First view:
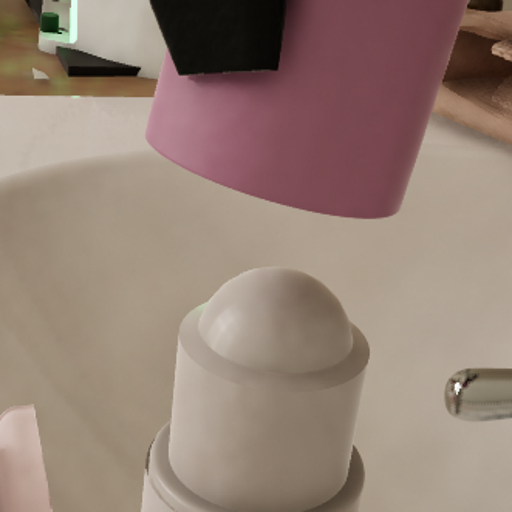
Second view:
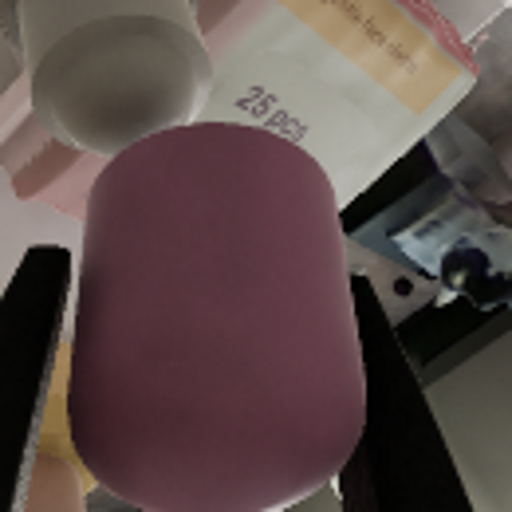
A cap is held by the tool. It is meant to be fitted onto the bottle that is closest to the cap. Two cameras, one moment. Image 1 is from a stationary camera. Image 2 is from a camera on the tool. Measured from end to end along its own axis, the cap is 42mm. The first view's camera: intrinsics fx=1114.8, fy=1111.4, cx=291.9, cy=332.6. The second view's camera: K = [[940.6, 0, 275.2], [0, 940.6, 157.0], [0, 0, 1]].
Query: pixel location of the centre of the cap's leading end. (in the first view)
[273, 170]
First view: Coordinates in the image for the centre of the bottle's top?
[283, 276]
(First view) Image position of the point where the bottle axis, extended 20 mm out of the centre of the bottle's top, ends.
[300, 153]
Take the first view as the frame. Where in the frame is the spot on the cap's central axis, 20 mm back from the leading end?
[315, 28]
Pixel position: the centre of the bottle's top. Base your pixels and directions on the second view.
[135, 134]
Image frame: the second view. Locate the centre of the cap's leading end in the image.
[212, 217]
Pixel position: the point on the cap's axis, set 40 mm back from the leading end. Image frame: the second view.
[220, 462]
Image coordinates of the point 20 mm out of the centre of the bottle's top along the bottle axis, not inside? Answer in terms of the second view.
[160, 228]
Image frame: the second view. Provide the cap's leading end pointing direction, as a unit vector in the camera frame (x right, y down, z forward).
[-0.07, -0.66, 0.75]
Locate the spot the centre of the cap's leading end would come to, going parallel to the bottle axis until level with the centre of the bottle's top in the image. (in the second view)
[184, 127]
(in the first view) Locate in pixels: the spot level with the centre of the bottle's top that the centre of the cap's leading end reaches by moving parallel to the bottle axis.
[258, 294]
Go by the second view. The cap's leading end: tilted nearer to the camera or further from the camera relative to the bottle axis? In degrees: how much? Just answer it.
further, 6 deg
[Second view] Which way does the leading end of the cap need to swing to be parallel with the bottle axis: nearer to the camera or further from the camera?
nearer
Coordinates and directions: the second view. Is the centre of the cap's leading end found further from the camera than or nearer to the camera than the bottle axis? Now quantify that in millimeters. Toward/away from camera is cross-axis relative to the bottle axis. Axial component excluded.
further, 1.4 mm
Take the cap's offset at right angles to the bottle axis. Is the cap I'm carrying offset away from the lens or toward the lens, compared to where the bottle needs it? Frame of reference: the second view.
It's offset away from the lens.
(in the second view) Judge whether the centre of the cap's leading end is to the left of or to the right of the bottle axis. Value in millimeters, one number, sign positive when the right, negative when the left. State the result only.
7.8
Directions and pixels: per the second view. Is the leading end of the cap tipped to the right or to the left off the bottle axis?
right
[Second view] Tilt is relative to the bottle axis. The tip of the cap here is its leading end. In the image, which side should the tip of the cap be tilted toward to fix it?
Left
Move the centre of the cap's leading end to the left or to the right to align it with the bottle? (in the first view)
right
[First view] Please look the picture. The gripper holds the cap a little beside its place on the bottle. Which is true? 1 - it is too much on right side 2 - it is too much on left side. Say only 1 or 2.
2
